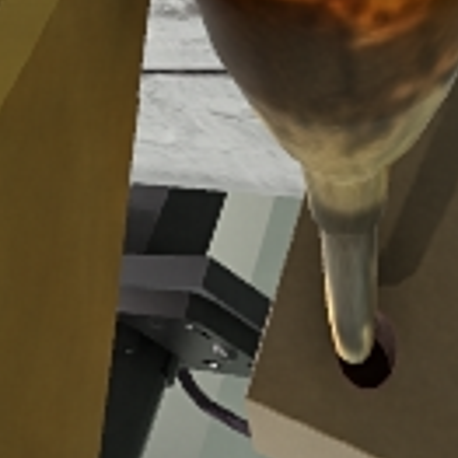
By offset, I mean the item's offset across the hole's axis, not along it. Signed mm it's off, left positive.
2.0 mm

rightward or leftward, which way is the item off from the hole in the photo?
leftward

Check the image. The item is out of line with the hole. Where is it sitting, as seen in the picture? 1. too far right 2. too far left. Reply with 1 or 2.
2

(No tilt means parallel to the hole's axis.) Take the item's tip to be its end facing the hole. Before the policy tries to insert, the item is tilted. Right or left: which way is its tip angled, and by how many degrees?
Right, 4 degrees

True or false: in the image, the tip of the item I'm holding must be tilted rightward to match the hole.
False

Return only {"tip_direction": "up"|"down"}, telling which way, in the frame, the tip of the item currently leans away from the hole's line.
{"tip_direction": "down"}

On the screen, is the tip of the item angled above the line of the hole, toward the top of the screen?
No
